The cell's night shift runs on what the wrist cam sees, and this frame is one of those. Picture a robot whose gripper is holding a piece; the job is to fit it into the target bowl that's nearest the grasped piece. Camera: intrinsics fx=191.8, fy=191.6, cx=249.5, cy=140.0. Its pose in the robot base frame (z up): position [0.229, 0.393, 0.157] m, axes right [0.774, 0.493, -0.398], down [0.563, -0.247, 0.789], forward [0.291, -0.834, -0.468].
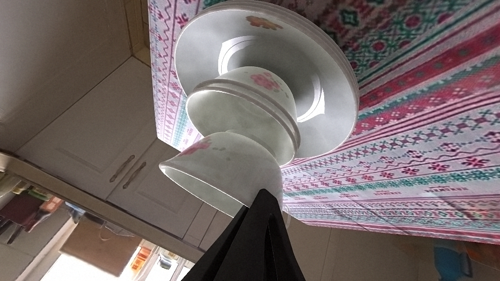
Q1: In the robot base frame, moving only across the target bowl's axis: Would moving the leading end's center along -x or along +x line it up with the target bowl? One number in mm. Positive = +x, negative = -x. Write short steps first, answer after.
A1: Move right ≈ -14.7 mm, along [0.95, 0.30, 0.00]
Move farther from the camera ≈ -4.5 mm, along [0.30, -0.95, 0.00]
x: -14.7 × 0.95 + -4.5 × 0.3 = -15.3 mm
Final answer: -15.3
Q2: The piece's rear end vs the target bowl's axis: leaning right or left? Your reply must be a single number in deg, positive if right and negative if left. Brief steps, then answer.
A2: Leading end at [249, 148]
50 mm back along its center line: [221, 198]
If it were straight, that would be at [224, 199]
The difference has a component of 2.7 px left
At about 1.25 px/mm, that's 2.7 / 1.25 = 2.2 mm
Its rear end leans asin(2.2 / 50) = 3° that way, so its leading end points right
Final answer: -3
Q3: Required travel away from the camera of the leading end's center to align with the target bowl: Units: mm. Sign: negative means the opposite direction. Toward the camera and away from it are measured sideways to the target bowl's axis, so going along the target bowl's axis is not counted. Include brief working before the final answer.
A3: Leading end at [249, 148], target bowl at [237, 135]
Gap along the axis ≈ 4.1 mm
Pushed straight in, it lands at [250, 145]
Its miss has a component of 2.3 px farther from the camera
Scale that way ≈ 0.5 px/mm
Offset = 2.3 / 0.5 = 4.6 mm
Final answer: -4.6
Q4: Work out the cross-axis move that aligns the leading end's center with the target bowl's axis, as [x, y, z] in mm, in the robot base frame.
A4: [-15.4, -0.1, 0.0]
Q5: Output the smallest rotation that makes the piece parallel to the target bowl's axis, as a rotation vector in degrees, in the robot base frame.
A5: [-2, 2, 0]
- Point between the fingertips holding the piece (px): [265, 194]
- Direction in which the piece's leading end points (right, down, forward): [0.44, -0.78, 0.45]
